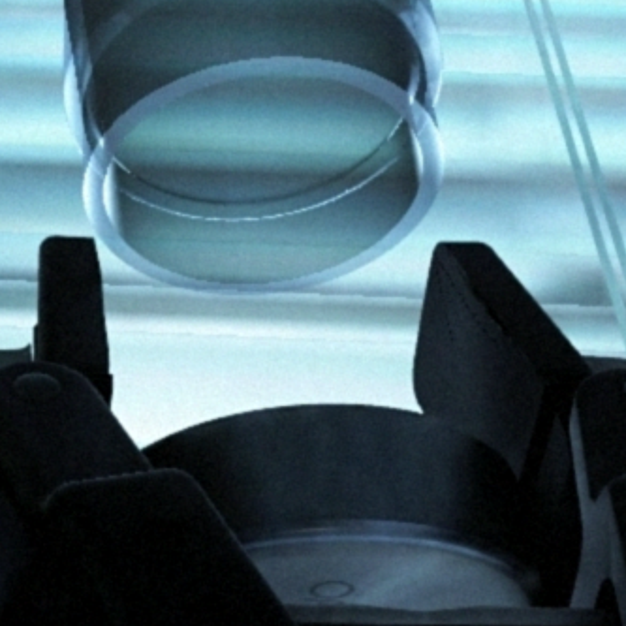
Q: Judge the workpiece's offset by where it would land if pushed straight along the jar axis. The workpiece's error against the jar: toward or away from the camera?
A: Away
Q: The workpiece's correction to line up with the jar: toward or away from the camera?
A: Toward
